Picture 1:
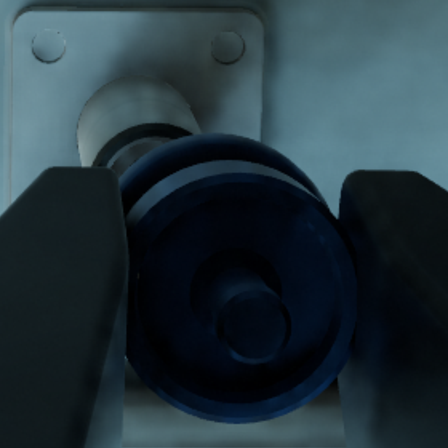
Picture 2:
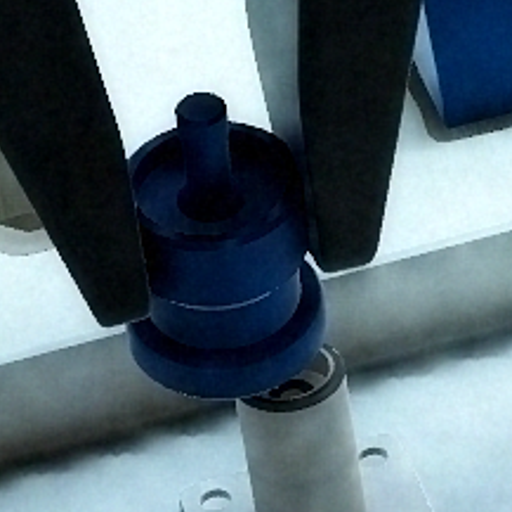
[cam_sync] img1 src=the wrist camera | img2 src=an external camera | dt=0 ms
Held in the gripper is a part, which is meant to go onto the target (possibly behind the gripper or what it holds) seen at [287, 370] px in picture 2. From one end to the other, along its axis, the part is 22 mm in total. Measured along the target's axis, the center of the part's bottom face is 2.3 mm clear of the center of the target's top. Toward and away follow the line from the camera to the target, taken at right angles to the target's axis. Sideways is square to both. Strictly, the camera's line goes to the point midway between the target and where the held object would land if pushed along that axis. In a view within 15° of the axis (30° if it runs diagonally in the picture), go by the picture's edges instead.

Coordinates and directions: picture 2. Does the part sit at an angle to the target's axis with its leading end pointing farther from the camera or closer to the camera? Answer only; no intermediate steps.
Farther

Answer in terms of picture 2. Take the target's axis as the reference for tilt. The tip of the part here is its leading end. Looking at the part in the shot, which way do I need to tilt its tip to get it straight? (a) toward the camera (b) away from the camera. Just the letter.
a

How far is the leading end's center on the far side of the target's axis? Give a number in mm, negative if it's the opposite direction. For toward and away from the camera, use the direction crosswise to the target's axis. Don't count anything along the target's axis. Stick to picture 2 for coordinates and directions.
+3

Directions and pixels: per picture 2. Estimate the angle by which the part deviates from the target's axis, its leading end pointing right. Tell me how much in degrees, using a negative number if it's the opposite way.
-2

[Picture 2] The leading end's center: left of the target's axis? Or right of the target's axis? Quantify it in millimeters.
Left, 4 mm
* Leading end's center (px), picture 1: (212, 252)
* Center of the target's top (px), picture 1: (155, 190)
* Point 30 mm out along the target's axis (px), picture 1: (210, 358)
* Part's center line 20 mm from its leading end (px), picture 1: (249, 318)
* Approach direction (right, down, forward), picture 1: [-0.03, -0.18, 0.98]
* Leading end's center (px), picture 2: (227, 332)
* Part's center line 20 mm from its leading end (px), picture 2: (203, 131)
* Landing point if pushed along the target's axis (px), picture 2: (232, 356)
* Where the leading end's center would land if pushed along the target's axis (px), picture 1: (208, 241)

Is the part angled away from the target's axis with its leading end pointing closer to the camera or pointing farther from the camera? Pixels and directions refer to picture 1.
Farther

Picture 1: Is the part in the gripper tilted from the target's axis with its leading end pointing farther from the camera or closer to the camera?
Farther

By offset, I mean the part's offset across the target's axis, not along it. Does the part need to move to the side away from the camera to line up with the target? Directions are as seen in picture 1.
No

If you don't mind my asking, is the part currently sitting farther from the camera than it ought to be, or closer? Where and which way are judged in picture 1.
farther
